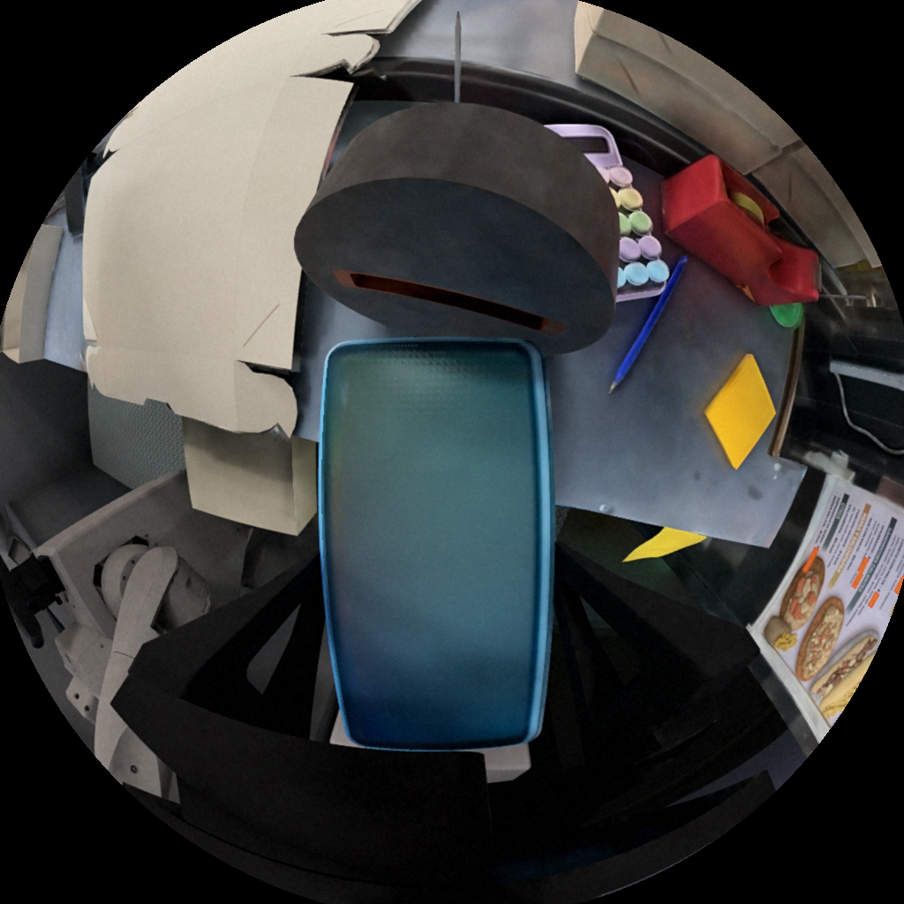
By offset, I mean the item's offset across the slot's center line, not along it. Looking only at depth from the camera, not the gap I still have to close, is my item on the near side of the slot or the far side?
It's on the near side.

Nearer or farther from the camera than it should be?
nearer

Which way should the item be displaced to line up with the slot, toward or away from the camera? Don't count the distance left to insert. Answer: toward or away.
away

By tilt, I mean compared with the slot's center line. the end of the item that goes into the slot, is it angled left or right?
left

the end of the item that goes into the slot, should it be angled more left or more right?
right

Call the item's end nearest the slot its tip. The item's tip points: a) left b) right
a

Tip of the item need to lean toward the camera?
Yes

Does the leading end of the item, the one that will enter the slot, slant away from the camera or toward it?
away
